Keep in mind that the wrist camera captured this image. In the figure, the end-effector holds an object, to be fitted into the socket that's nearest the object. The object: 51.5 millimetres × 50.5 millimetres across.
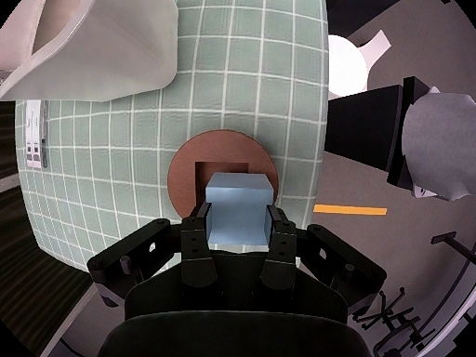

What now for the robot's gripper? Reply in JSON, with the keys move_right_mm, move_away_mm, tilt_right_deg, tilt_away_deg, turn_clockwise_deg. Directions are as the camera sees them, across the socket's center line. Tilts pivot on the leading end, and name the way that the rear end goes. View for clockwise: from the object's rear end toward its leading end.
{"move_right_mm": -19.1, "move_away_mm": -5.9, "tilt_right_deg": 0, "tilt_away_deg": 0, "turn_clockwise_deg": 0}
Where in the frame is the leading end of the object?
(238, 196)
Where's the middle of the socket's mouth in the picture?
(221, 187)
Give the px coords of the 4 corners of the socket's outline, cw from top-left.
(194, 161), (249, 162), (247, 212), (196, 210)
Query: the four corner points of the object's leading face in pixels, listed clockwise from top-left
(214, 171), (265, 174), (261, 219), (214, 217)
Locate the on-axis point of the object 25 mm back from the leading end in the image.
(238, 205)
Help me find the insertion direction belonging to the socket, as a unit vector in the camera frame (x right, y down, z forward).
[0.00, -0.26, 0.97]
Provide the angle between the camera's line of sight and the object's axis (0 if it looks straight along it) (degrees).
20
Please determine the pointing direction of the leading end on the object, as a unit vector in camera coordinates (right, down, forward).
[0.01, -0.25, 0.97]
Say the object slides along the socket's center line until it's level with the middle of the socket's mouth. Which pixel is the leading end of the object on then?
(238, 195)
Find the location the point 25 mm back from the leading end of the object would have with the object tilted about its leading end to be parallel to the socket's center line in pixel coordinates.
(238, 206)
